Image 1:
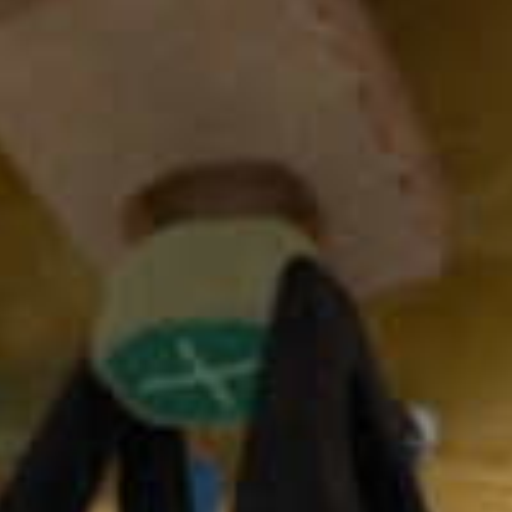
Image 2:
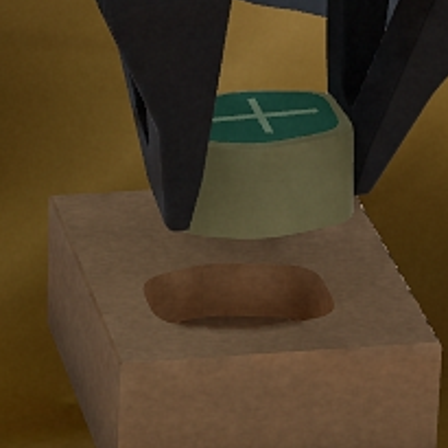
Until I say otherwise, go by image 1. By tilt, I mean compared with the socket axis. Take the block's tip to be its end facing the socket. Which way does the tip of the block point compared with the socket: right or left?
Right
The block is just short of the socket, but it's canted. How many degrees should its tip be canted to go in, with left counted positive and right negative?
+2°
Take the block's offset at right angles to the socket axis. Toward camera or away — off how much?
3.4 mm toward the camera.
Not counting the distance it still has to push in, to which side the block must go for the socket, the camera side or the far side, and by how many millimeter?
To the far side, 3.4 mm.
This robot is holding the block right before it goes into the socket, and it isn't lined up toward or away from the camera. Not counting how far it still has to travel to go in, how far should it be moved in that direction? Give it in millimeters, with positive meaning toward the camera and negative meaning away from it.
-3.4 mm
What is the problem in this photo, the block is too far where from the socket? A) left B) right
B
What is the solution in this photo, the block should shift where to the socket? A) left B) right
A
